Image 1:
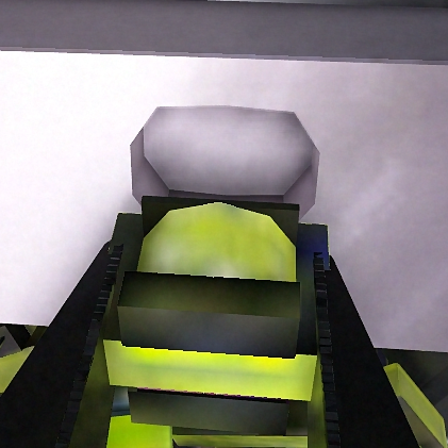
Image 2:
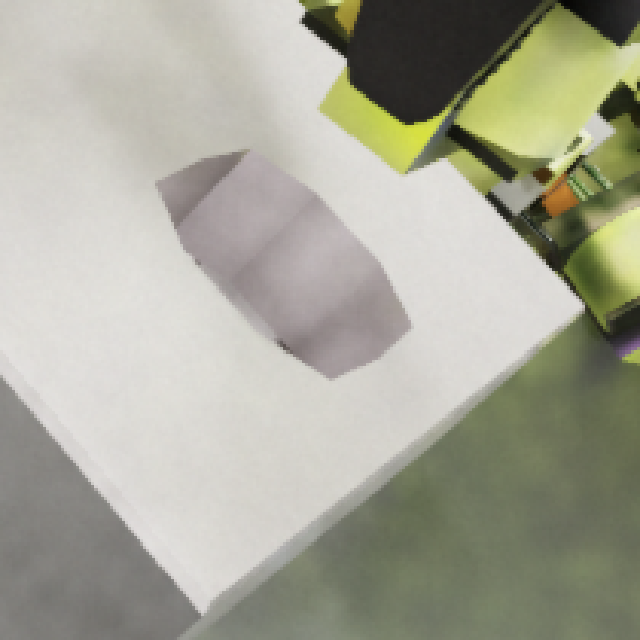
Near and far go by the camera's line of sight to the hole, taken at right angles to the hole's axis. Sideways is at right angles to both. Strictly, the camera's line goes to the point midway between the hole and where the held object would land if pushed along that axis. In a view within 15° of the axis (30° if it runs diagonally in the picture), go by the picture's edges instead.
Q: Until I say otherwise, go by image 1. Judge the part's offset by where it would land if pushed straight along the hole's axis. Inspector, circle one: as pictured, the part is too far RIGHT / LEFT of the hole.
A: Right
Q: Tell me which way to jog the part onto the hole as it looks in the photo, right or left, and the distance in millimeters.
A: Left, 0.7 millimeters
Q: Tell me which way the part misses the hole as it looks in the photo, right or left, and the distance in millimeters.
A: Right, 0.7 millimeters
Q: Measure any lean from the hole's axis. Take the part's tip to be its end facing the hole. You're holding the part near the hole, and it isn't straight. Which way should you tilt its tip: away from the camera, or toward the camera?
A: away
